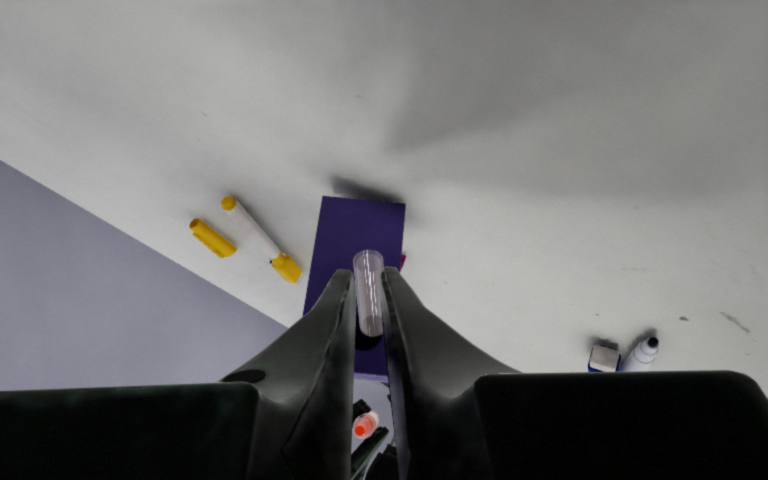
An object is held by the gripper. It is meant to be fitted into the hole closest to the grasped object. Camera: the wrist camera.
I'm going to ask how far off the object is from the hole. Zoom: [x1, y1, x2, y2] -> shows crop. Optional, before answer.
[320, 230, 470, 380]
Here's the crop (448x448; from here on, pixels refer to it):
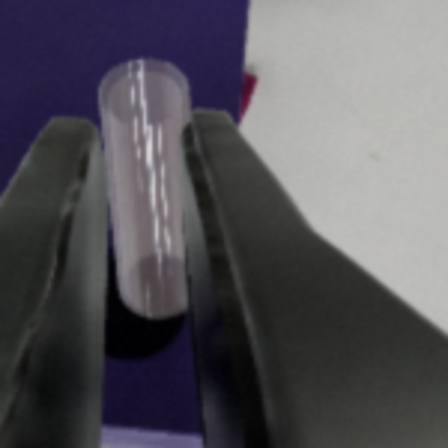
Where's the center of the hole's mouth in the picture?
(129, 300)
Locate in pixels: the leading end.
(159, 283)
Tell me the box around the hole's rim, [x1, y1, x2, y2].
[71, 243, 188, 359]
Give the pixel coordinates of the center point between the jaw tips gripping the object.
(144, 101)
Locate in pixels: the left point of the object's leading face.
(118, 284)
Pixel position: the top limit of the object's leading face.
(160, 249)
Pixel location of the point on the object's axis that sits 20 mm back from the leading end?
(151, 179)
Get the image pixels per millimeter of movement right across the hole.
8.1
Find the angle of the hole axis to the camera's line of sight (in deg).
12
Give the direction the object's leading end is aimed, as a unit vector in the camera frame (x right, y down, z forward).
[0.03, 0.70, 0.71]
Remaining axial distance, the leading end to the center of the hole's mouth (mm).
Hard to tell from nearly end-on: roughly 1 to 20 mm. A look from the side would settle it.
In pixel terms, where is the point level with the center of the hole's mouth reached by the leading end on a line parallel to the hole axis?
(159, 293)
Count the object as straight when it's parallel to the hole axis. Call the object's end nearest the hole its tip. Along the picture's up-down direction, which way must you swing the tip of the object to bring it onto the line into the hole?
Upward
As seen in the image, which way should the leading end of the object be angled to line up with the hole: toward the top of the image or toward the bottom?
top
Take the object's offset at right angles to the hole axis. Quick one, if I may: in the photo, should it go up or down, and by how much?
Down, 1.0 mm
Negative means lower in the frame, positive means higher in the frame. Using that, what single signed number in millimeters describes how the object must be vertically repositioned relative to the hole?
-1.0 mm
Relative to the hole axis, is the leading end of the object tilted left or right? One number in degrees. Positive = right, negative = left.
3
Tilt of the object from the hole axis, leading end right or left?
right
